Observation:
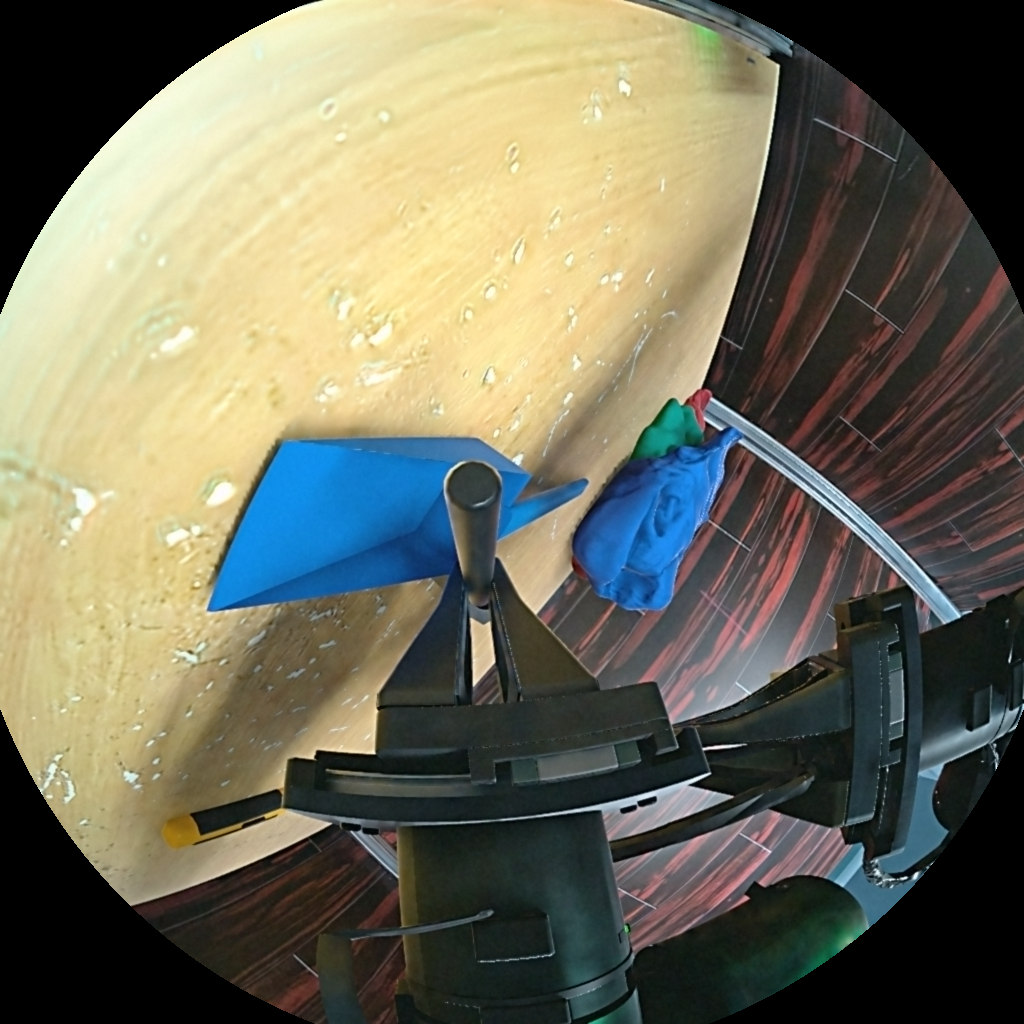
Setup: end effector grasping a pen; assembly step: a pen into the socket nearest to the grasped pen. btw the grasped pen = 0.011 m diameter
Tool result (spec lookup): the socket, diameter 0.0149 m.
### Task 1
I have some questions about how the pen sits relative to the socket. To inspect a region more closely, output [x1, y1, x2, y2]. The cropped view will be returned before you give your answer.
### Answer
[430, 550, 530, 650]
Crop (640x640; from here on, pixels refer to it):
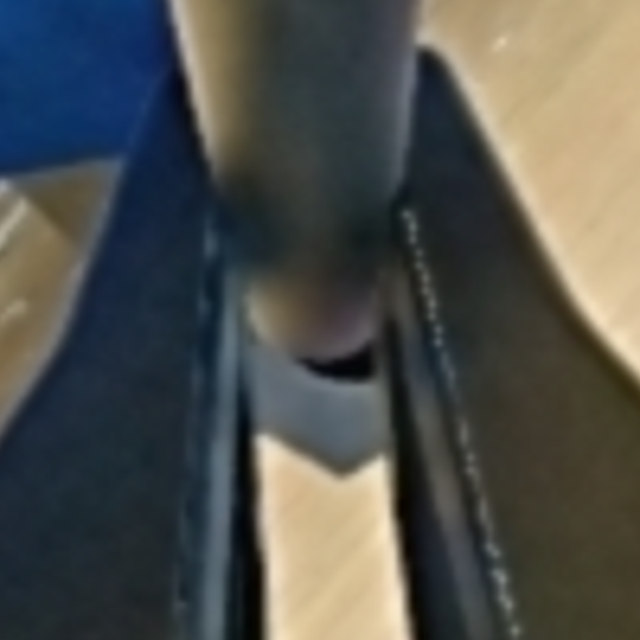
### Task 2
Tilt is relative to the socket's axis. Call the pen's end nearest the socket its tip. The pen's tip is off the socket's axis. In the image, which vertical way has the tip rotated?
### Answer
Down
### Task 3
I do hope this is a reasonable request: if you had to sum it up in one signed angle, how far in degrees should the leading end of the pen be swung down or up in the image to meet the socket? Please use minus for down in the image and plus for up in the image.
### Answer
+11°
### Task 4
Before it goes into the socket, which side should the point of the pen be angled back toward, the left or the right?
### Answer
It should be angled back toward the right.
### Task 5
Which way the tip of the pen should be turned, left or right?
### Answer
It should be turned to the right.
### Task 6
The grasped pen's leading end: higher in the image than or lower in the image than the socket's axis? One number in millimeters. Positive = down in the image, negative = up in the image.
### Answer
-1
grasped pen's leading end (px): [317, 292]
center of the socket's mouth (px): [340, 299]
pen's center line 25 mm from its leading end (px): [312, 227]
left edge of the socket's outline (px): [246, 298]
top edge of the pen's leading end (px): [317, 220]
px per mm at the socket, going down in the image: 12.6
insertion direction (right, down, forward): [0.01, 0.20, 0.98]
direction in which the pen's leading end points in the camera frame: [-0.07, 0.38, 0.92]
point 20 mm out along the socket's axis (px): [316, 305]
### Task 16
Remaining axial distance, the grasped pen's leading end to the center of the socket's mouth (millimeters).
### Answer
Unclear when looking along the axis: roughly 0 to 12 mm. A look from the side would settle it.
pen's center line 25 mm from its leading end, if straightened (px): [280, 299]
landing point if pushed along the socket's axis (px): [328, 290]
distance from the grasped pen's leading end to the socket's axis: 1 mm
